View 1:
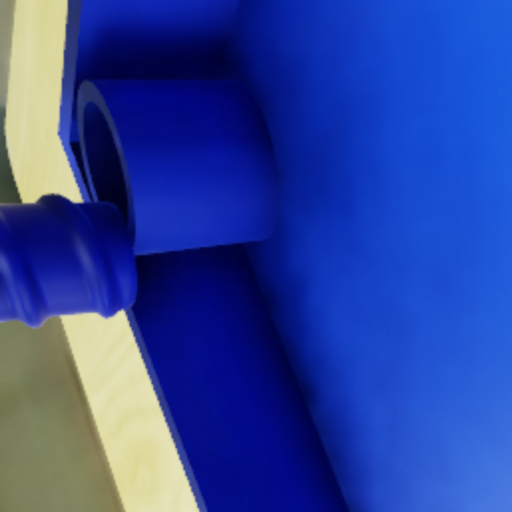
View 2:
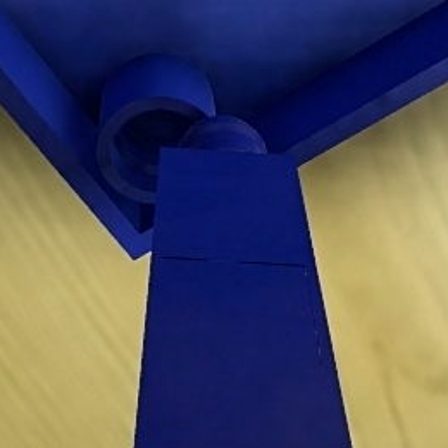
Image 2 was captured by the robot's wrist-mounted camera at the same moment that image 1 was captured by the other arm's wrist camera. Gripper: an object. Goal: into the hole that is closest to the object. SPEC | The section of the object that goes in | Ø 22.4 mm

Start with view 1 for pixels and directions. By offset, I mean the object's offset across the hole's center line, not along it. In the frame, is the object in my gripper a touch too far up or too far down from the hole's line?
down
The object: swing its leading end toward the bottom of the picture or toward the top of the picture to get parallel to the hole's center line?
Up
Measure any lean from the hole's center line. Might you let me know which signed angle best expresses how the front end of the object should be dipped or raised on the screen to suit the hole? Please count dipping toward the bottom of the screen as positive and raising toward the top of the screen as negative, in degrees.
-4°
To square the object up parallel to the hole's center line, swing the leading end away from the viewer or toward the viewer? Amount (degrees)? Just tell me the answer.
Toward, 1 degree
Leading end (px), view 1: [120, 256]
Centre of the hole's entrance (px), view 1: [105, 171]
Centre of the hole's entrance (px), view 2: [159, 151]
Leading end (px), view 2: [220, 149]
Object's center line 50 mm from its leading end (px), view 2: [226, 284]
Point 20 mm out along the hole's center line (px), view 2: [160, 198]
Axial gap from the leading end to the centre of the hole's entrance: 0.8 mm
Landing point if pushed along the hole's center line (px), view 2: [220, 147]
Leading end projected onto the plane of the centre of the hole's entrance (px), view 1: [125, 255]
